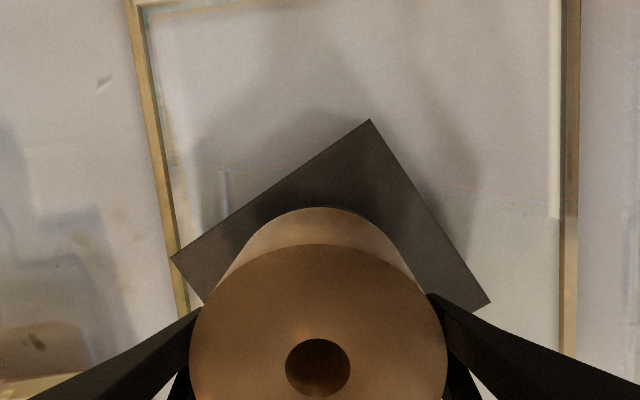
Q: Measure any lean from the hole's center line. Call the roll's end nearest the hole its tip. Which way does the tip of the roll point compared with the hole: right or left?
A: Left
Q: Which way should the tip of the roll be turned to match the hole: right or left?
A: Right
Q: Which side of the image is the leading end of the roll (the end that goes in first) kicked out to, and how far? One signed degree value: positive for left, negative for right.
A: 4.2°
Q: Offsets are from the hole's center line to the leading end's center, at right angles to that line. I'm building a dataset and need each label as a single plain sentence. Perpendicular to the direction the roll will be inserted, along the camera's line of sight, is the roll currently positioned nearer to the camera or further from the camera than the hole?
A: It is positioned nearer to the camera.
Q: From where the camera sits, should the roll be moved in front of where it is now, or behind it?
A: behind
